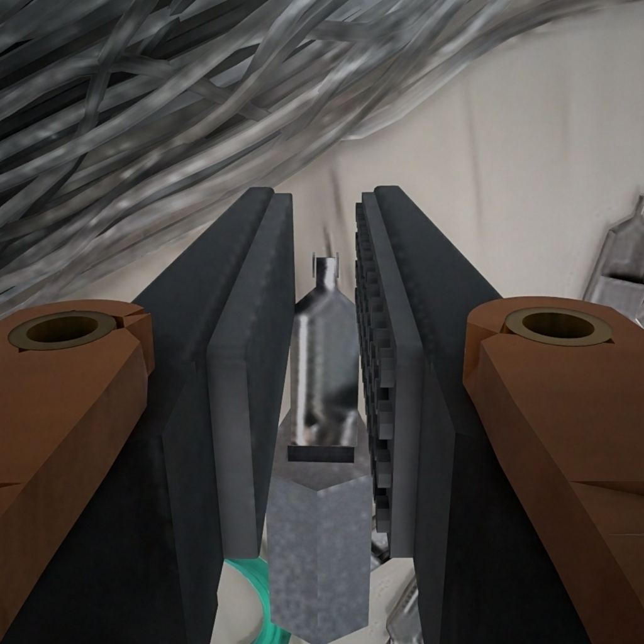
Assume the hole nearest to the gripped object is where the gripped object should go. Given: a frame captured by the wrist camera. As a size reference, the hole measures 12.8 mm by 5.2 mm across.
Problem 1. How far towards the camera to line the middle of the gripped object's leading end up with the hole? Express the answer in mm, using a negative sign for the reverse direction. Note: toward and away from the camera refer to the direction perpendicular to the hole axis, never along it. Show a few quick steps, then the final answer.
Leading end at [323, 440], hole at [320, 454]
Gap along the axis ≈ 2.8 mm
Pushed straight in, it lands at [323, 452]
Its miss has a component of 1.4 px farther from the camera
Scale that way ≈ 3.06 px/mm
Offset = 1.4 / 3.06 = 0.5 mm
So: 0.5

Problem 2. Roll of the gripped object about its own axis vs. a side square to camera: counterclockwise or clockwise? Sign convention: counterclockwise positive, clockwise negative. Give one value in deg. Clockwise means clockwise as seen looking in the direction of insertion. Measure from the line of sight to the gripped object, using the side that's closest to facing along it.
1

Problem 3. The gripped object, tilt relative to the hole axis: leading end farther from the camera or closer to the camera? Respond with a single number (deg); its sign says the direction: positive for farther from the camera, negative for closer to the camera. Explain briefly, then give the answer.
If it were straight, the gripped object would be seen about 57° from end-on
It's seen about 61° from end-on
Its rear end leans 61 - 57 = 4° farther from the camera, so its leading end points closer to the camera
So: -4

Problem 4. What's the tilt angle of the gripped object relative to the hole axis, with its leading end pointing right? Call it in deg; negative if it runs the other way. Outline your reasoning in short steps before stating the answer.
Leading end at [323, 440]
30 mm back along its center line: [325, 283]
If it were straight, that would be at [323, 287]
The difference has a component of 1.7 px right
At about 5.9 px/mm, that's 1.7 / 5.9 = 0.3 mm
Its rear end leans asin(0.3 / 30) = 1° that way, so its leading end points left
So: -1

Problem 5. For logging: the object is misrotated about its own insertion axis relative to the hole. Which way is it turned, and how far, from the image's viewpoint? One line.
counterclockwise 3 degrees

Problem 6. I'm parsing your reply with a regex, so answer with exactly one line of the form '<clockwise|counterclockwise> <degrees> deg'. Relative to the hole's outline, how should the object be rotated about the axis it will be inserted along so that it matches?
clockwise 3 deg

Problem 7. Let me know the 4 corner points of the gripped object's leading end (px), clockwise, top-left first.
[291, 434], [355, 434], [357, 446], [290, 445]

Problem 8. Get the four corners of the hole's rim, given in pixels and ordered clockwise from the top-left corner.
[287, 445], [354, 447], [354, 463], [284, 461]

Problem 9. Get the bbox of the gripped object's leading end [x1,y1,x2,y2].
[290, 434, 357, 446]

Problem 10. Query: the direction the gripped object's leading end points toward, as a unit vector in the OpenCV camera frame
[-0.01, 0.95, 0.31]

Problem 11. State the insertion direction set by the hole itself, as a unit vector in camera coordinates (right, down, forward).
[0.00, 0.92, 0.38]

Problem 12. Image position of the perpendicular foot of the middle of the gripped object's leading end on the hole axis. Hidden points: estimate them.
[320, 441]
